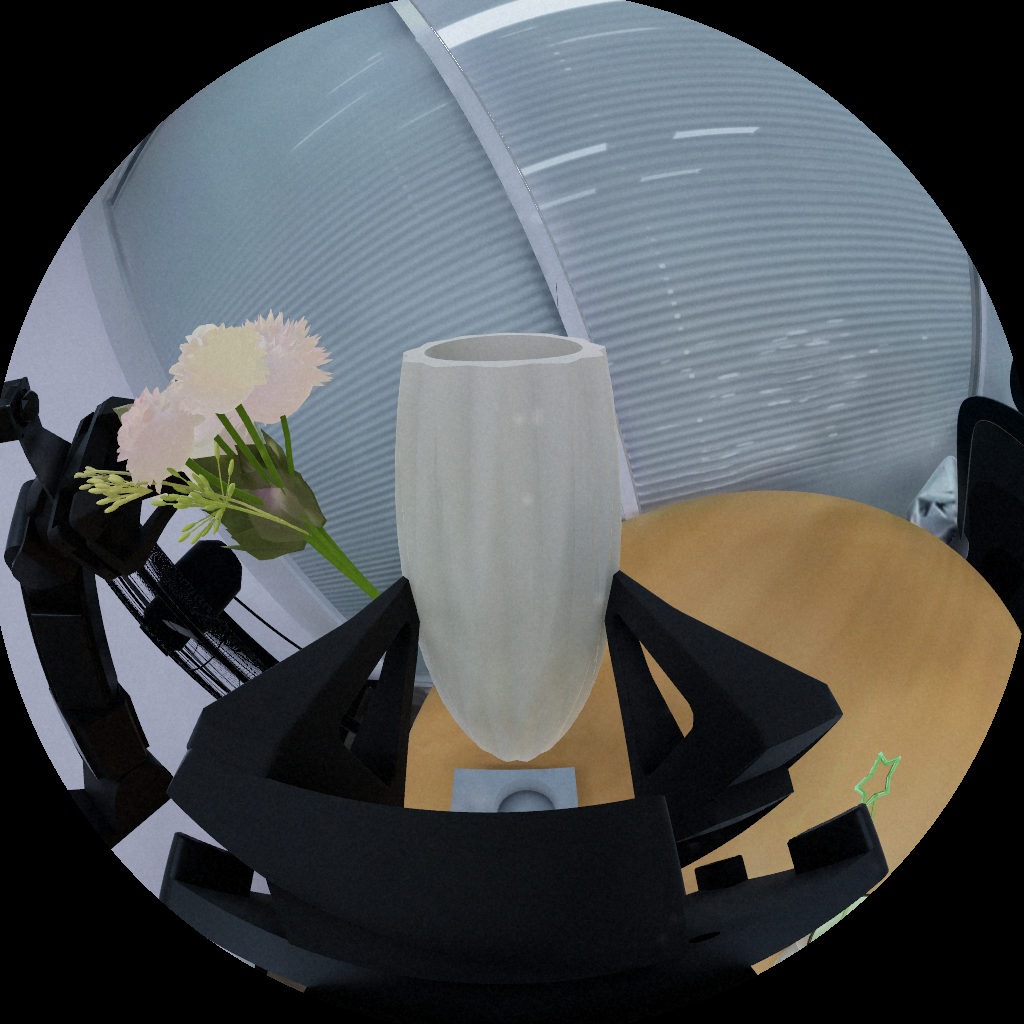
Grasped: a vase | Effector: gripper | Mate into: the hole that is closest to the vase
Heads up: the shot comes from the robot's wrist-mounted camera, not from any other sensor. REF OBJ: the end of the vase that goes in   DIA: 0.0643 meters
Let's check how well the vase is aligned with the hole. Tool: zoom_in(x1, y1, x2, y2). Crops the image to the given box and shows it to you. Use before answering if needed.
zoom_in(250, 380, 830, 960)
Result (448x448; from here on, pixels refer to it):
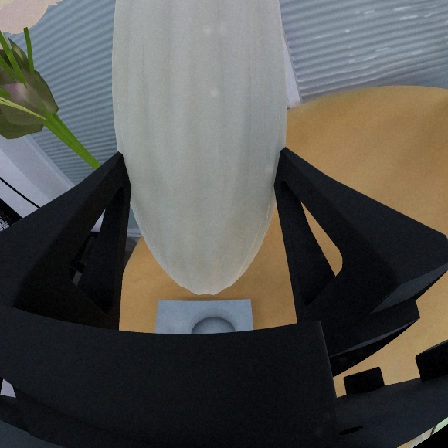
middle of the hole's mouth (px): (213, 328)
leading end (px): (206, 268)
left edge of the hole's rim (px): (188, 329)
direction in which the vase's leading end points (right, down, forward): [0.02, 0.81, 0.58]

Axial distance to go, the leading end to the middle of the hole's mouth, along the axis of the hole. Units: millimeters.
Can't tell exactly at this size: roughly 149 to 191 mm. A closer look would settle it.
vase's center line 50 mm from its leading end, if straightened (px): (203, 233)
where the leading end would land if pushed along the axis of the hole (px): (210, 328)

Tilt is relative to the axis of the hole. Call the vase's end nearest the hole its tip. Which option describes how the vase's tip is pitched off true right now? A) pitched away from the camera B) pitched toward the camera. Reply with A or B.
A

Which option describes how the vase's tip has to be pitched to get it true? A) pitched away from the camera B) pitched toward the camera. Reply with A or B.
B
